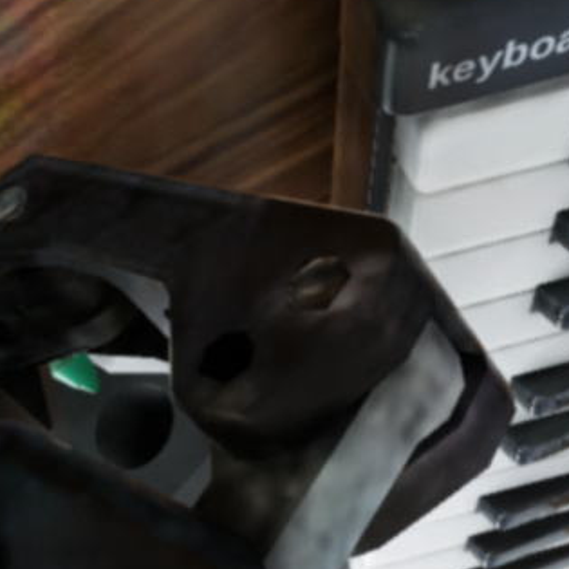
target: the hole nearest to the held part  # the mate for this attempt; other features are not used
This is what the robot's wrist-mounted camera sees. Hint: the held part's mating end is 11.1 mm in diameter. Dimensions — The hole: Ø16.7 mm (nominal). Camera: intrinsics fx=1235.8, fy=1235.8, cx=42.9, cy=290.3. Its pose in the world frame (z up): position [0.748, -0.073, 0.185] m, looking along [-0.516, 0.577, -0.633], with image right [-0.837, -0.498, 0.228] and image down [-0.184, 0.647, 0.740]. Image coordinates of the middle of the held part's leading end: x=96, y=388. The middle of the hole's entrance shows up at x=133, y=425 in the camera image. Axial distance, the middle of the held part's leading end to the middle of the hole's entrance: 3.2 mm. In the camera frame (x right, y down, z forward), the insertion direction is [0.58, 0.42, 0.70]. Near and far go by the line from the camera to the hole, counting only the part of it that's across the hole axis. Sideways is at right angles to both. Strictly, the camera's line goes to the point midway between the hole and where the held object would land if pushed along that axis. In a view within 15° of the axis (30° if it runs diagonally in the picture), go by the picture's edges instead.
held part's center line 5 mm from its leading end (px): x=80, y=373
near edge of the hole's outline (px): x=164, y=446
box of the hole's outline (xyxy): [95, 382, 173, 469]
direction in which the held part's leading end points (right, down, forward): [0.58, 0.59, 0.55]
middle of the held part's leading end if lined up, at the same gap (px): x=124, y=419
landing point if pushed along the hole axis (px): x=105, y=394
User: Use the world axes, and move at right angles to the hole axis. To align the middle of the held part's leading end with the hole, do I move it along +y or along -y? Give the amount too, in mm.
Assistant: 3.1 mm -y
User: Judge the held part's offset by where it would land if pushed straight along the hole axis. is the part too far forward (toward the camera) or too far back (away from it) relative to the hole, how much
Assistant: too far back, 9.5 mm
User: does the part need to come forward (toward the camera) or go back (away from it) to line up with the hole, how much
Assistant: forward, 9.5 mm
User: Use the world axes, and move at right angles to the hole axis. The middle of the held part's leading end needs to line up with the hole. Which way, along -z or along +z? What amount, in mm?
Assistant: 9.2 mm +z
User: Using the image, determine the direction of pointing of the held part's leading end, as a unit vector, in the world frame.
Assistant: [-0.88, 0.41, 0.22]
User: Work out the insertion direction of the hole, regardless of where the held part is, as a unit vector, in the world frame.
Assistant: [-0.92, 0.38, 0.00]
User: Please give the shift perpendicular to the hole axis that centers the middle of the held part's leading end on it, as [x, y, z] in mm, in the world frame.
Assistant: [-1.3, -3.1, 9.2]
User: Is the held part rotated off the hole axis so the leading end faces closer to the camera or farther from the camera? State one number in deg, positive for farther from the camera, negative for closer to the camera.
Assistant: -10
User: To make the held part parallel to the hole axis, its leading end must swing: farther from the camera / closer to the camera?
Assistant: farther
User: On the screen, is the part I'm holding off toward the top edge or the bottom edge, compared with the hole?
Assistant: top
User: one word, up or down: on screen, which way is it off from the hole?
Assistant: up
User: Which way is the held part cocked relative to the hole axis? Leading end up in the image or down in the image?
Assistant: down
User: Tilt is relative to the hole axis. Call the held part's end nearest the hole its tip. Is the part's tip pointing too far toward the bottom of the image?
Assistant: Yes
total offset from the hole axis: 9.7 mm
